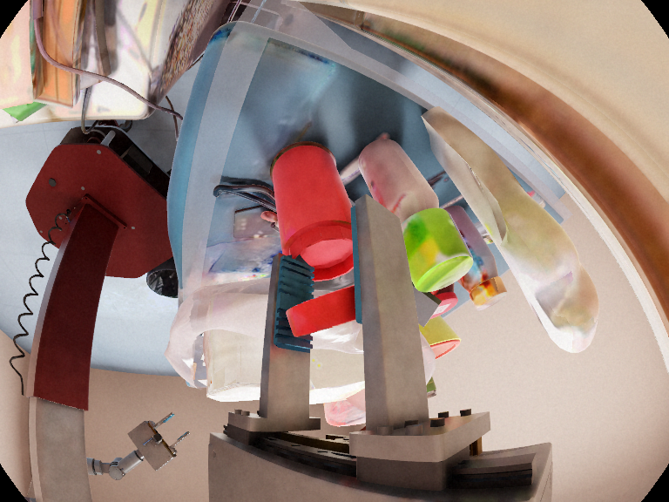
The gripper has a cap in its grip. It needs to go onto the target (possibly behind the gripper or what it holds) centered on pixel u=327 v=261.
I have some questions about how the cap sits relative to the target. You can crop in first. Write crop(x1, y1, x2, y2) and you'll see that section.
crop(190, 90, 430, 330)
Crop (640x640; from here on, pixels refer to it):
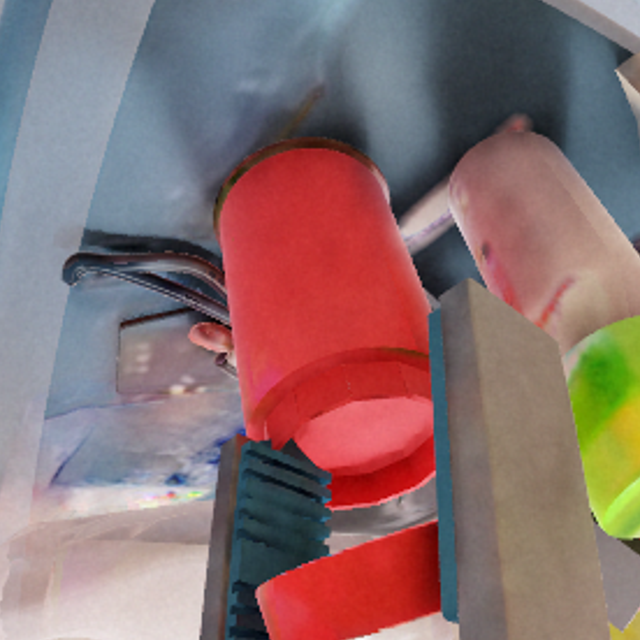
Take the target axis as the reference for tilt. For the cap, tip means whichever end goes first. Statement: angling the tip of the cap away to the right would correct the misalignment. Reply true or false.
true
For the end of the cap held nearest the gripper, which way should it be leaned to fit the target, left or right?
left
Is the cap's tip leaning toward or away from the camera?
It's leaning toward the camera.
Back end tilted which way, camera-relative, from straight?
Away from the camera.
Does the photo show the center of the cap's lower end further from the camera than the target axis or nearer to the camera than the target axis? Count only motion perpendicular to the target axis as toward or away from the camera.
Nearer
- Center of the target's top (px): (366, 457)
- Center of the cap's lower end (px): (394, 546)
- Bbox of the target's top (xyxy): [269, 392, 459, 510]
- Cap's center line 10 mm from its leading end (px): (413, 604)
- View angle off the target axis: 56.8 deg
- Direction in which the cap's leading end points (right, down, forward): [-0.31, -0.92, 0.24]
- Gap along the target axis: 3.11 cm
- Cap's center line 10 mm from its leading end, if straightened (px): (409, 601)
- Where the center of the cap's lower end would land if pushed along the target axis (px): (355, 400)
